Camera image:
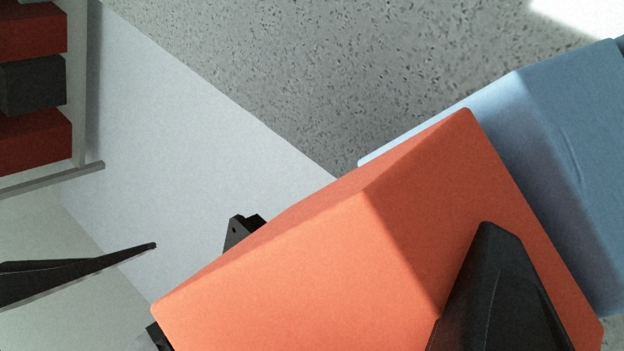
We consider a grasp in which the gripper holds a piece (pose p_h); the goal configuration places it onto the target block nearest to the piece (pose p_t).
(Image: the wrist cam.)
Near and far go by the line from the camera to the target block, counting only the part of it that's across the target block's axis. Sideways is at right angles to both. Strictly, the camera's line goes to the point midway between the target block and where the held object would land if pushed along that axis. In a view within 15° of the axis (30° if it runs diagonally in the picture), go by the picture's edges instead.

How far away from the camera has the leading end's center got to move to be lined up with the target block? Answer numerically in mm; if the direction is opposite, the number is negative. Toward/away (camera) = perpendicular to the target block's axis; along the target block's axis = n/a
-5
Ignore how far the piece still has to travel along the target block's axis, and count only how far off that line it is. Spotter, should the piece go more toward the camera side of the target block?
Yes
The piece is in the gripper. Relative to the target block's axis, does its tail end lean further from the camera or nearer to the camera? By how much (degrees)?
11.9 degrees nearer
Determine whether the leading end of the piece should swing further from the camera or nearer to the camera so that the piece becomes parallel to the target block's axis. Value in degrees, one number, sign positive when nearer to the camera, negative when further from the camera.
11.9
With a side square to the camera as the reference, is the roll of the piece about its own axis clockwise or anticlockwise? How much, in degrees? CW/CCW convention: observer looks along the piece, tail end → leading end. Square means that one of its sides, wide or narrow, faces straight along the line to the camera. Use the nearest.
25.7 degrees clockwise
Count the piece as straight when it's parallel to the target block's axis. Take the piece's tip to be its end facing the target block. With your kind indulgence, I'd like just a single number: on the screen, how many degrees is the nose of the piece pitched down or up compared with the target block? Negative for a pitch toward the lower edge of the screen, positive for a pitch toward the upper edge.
+10.4°
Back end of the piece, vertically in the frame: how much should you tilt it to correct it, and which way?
10.4°, up
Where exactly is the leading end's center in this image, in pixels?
[431, 261]
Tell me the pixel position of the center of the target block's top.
[475, 226]
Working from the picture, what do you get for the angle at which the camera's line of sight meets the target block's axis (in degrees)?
37.8
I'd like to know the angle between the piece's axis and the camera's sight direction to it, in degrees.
32.6
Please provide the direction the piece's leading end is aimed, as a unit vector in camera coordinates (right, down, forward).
[0.48, -0.32, 0.82]
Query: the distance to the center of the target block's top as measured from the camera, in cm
15.8 cm
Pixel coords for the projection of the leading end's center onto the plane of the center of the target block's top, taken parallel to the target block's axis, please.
[464, 240]
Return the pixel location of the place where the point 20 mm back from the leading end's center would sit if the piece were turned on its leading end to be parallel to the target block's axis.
[377, 297]
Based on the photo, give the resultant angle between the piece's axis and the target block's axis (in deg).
15.7
